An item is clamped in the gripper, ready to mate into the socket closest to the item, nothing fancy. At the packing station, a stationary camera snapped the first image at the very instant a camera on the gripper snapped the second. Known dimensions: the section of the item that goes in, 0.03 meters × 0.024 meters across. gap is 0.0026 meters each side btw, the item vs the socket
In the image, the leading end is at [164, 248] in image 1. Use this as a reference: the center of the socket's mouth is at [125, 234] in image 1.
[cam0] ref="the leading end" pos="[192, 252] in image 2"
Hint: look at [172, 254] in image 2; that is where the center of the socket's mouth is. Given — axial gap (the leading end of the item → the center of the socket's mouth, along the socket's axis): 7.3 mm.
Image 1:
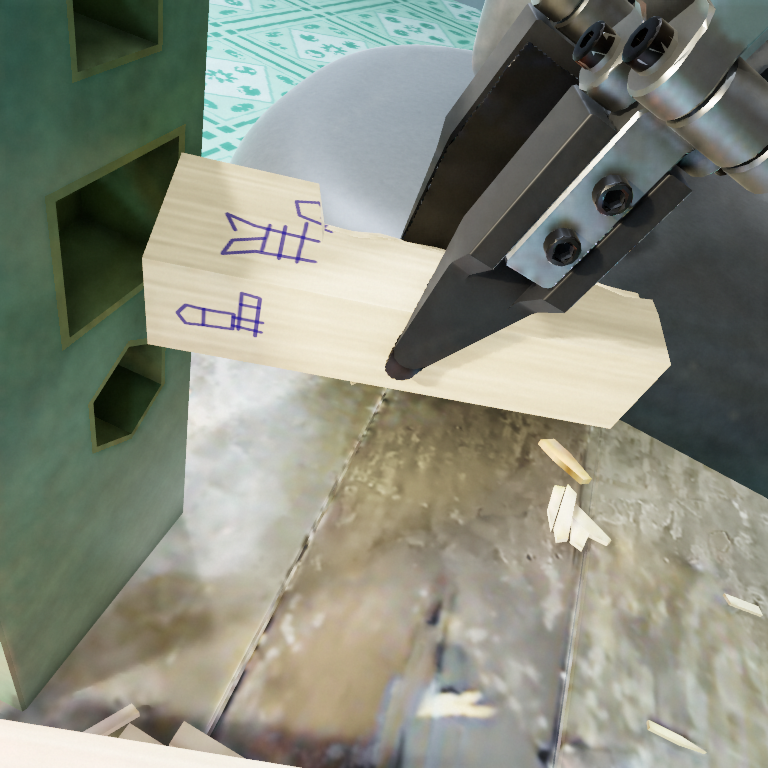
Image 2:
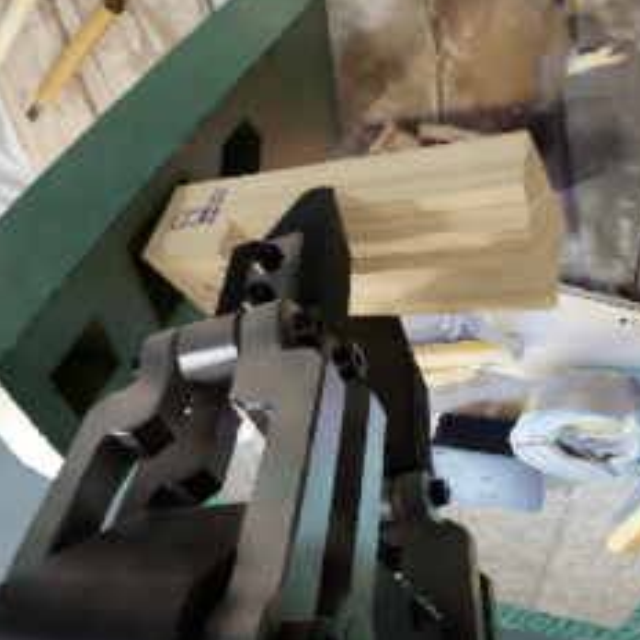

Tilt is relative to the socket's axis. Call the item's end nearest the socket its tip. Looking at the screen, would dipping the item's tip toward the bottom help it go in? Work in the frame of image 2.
No
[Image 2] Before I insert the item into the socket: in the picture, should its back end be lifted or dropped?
Dropped
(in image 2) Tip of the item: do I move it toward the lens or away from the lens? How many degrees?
Toward the lens, 16°
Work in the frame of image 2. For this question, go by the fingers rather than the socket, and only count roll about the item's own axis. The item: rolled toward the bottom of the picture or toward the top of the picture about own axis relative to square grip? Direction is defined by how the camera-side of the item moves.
down
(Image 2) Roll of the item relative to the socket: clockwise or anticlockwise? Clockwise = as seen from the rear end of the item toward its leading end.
anticlockwise
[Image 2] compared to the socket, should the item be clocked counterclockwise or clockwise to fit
clockwise
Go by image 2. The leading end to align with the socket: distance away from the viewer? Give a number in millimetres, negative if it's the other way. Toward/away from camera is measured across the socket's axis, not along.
1
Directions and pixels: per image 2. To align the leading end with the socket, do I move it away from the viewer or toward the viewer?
away
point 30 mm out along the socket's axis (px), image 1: [261, 292]
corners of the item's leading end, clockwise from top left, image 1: [181, 152], [181, 241], [147, 344], [142, 257]
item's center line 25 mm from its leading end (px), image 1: [289, 274]
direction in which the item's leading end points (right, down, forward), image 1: [-0.97, -0.18, -0.16]
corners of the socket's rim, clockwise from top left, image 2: [182, 177], [209, 261], [162, 328], [126, 246]
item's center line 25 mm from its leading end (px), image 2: [259, 248]
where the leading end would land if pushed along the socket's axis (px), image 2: [172, 246]
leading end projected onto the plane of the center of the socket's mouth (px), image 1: [132, 234]
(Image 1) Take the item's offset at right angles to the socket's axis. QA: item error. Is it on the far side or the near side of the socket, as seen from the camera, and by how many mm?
Far side, 3 mm
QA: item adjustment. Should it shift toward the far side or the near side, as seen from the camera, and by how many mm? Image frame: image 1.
Near side, 3 mm
